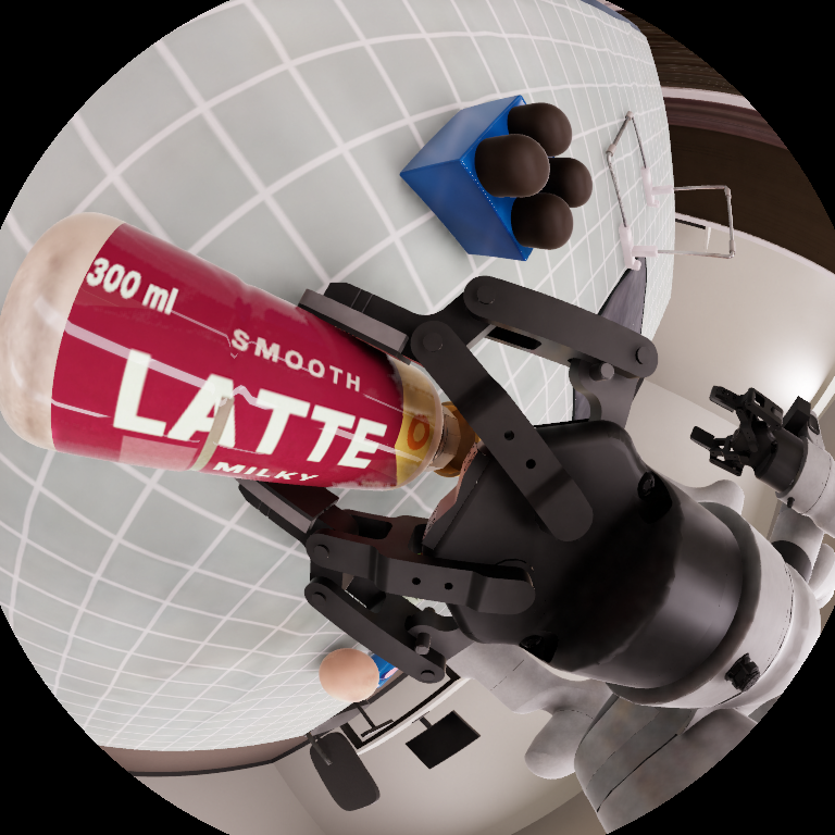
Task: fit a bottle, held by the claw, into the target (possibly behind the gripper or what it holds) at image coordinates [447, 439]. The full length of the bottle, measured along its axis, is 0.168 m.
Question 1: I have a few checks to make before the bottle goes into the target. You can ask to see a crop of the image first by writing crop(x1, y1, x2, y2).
crop(80, 290, 500, 710)
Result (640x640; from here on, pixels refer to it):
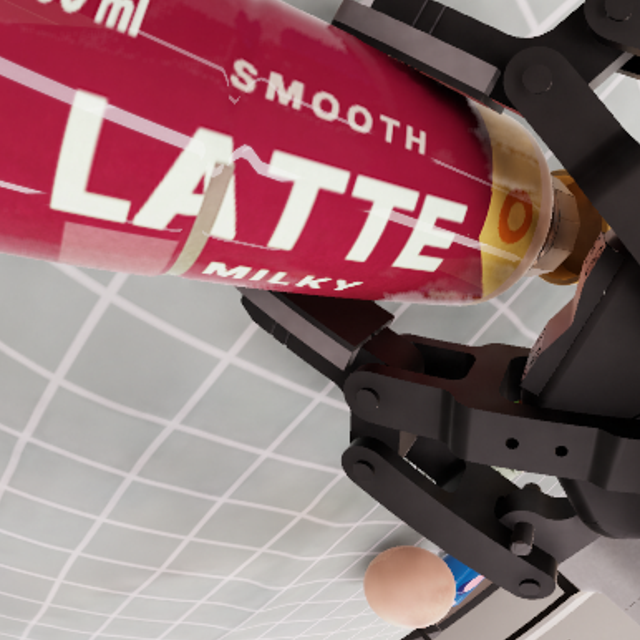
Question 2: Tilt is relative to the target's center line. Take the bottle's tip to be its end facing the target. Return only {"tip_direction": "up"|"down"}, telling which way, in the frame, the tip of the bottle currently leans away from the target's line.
{"tip_direction": "down"}
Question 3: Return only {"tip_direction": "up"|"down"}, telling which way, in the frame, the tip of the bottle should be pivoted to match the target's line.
{"tip_direction": "up"}
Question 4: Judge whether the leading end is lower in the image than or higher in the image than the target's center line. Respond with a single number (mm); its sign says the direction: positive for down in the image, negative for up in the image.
-0.8
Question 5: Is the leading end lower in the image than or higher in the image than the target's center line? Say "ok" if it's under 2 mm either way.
ok
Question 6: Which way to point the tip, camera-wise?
Toward the camera.
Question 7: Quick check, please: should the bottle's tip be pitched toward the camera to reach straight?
Yes
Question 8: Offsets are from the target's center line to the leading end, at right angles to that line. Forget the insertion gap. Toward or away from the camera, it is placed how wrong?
Too far away from the camera
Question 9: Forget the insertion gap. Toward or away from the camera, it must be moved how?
Toward the camera
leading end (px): (533, 224)
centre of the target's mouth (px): (559, 227)
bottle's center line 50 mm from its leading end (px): (430, 196)
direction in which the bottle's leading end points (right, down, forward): [0.56, 0.20, 0.80]
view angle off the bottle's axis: 33°
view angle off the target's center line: 40°
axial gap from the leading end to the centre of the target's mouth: 10.0 mm
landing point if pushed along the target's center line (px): (553, 225)
